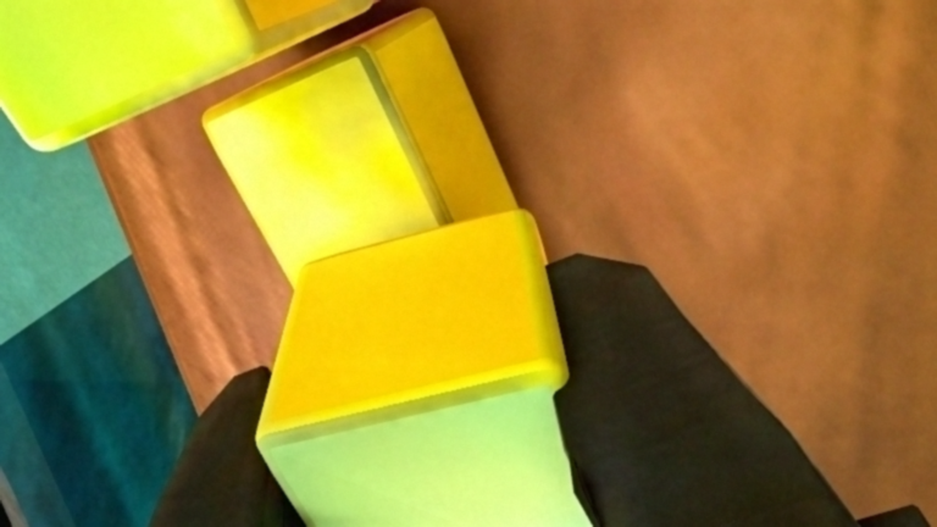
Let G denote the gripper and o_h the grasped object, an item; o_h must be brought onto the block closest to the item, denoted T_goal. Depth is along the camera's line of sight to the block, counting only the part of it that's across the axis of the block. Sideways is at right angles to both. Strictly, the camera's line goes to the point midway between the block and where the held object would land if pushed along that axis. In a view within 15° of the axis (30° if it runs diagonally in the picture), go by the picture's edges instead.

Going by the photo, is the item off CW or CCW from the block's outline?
It's off 9° CW.
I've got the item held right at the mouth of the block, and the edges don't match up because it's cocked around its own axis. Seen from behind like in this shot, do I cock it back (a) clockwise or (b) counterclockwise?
b
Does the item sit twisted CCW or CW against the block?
It sits twisted 9° CW.
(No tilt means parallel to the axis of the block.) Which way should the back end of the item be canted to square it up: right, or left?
It should be canted left.
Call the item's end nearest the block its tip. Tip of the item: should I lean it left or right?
Right.
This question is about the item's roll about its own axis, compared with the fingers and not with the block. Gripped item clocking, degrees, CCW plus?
-8°
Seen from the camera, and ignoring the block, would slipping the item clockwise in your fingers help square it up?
No
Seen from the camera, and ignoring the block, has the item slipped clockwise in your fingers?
Yes
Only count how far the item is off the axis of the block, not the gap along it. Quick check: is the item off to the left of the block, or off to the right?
It's off to the right.
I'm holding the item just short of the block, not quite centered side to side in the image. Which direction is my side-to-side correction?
Leftward.
